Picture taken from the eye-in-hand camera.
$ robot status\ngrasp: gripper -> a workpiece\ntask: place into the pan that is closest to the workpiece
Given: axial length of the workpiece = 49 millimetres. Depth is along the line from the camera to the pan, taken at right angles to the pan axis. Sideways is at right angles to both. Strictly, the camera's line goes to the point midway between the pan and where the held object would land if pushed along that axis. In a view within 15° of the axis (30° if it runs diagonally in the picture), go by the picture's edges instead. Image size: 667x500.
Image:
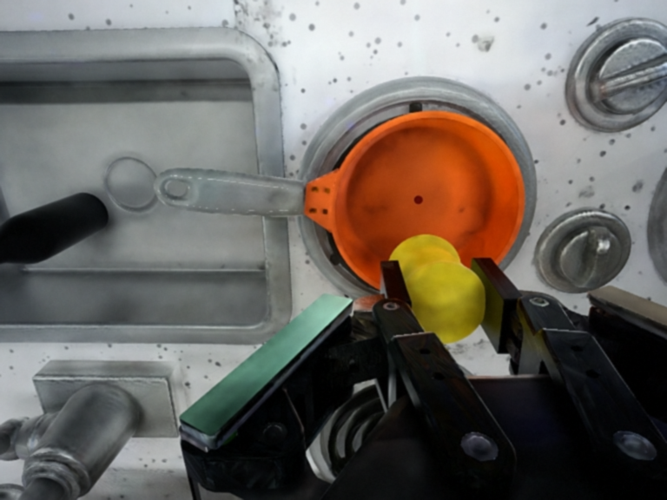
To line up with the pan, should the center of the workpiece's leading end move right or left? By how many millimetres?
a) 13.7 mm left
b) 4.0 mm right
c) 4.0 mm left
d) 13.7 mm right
d

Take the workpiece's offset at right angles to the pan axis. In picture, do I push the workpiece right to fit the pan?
Yes

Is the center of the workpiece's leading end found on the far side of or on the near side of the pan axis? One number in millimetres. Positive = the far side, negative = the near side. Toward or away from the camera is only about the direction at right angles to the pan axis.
+22.4

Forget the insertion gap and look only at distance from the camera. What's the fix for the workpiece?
Move it toward the camera.

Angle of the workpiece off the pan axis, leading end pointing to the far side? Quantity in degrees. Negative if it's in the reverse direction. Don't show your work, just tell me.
+4

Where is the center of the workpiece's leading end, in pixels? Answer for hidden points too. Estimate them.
(423, 269)

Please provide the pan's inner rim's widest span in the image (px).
185

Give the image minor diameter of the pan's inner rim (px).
170

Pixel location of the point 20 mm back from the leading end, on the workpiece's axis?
(432, 285)

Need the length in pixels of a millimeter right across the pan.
2.2

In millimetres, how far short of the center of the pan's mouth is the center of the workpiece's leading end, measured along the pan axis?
6.4 mm

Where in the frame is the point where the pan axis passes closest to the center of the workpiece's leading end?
(428, 215)

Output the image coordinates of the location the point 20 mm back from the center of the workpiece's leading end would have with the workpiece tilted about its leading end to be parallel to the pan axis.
(432, 288)

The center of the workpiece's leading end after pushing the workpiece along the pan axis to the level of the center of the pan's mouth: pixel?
(421, 264)
